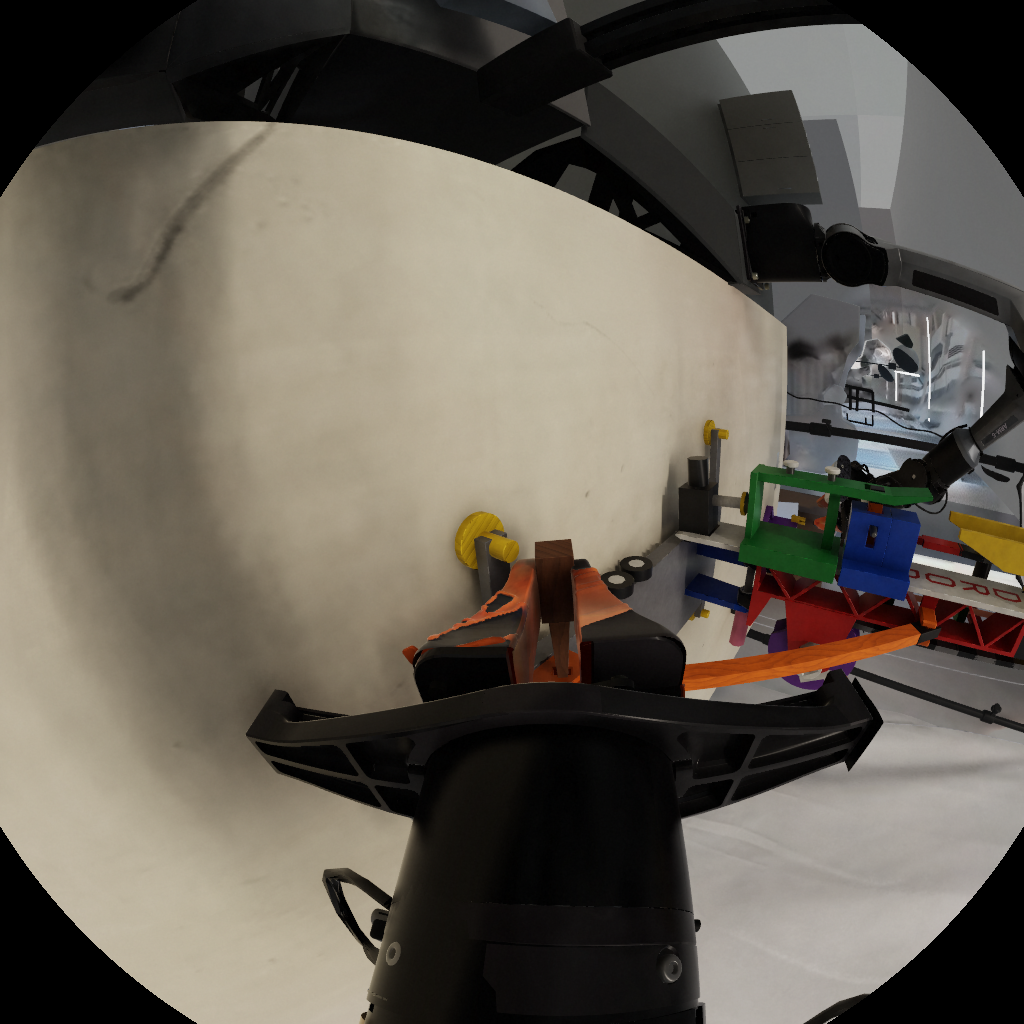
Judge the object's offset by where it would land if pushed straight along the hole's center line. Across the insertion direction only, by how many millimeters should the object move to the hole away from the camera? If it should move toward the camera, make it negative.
+4.1 mm
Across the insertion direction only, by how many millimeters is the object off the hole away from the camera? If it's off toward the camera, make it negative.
-4.1 mm
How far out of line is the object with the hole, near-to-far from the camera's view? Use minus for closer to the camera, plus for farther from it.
-4.1 mm
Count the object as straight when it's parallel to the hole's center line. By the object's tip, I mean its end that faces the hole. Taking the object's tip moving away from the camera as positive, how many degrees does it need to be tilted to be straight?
-6.8°
